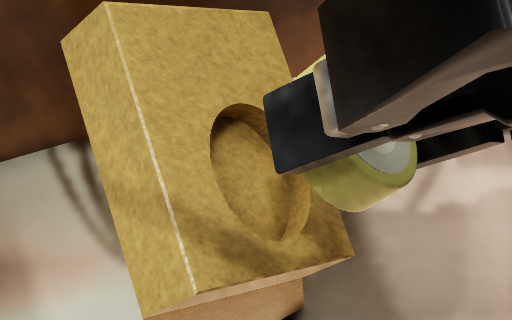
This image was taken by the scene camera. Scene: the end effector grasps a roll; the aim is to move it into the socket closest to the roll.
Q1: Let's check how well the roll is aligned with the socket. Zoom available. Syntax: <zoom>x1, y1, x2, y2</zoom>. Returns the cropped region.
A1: <zoom>140, 10, 450, 320</zoom>
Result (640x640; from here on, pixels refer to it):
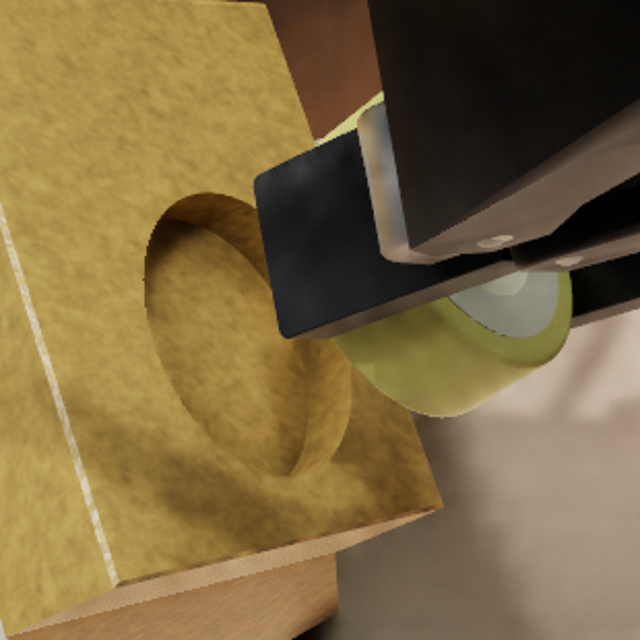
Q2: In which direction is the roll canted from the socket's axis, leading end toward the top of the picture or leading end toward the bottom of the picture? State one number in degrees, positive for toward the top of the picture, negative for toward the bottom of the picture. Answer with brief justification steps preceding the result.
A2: Leading end at (389, 278)
10 mm back along its center line: (441, 243)
If it were straight, that would be at (443, 249)
The difference has a component of 6.2 px toward the top of the picture
At about 7.68 px/mm, that's 6.2 / 7.68 = 0.8 mm
Its tail end leans asin(0.8 / 10) = 5° that way, so its leading end points toward the bottom of the picture
Answer: -5
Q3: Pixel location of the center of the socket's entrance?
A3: (251, 331)
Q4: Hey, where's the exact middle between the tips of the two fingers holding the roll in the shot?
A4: (393, 271)
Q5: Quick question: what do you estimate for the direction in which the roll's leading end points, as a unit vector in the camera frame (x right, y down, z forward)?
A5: [-0.61, 0.45, 0.65]
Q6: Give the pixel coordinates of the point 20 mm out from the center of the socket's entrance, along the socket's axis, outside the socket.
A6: (346, 278)
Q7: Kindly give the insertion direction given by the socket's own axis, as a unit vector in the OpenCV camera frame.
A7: [-0.64, 0.37, 0.67]
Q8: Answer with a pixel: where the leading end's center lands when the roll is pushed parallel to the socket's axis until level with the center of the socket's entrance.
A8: (260, 349)
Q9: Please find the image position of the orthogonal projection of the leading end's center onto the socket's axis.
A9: (380, 259)
